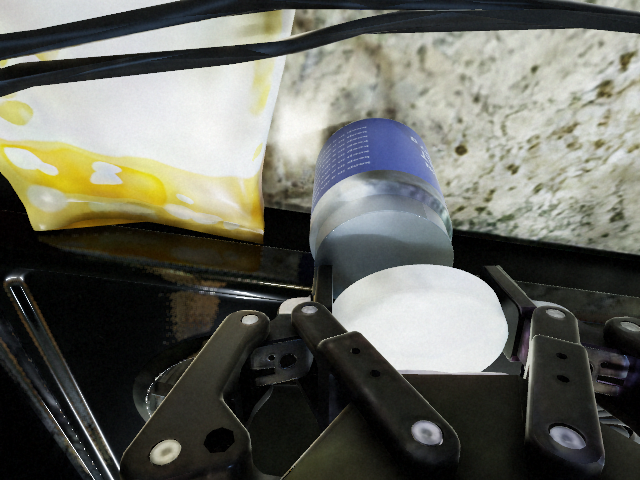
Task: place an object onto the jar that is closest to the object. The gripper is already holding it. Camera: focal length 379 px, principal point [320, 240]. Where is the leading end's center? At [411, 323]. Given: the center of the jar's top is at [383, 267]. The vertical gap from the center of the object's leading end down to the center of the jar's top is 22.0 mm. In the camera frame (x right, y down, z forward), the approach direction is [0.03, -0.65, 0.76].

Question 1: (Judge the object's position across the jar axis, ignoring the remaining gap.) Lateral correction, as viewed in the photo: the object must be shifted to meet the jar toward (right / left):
Left
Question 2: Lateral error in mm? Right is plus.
7.6 mm
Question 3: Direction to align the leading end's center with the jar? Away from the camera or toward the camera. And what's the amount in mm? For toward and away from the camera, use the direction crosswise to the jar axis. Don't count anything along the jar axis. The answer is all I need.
10.9 mm toward
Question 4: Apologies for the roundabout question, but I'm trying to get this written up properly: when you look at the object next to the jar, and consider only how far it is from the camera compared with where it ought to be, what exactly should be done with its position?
Move it closer to the camera
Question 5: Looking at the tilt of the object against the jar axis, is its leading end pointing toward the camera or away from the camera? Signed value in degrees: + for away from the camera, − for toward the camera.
-1
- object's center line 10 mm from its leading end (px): [415, 345]
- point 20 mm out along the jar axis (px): [388, 304]
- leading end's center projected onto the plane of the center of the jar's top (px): [403, 282]
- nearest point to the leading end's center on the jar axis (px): [388, 308]
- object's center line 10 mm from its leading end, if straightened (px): [415, 345]
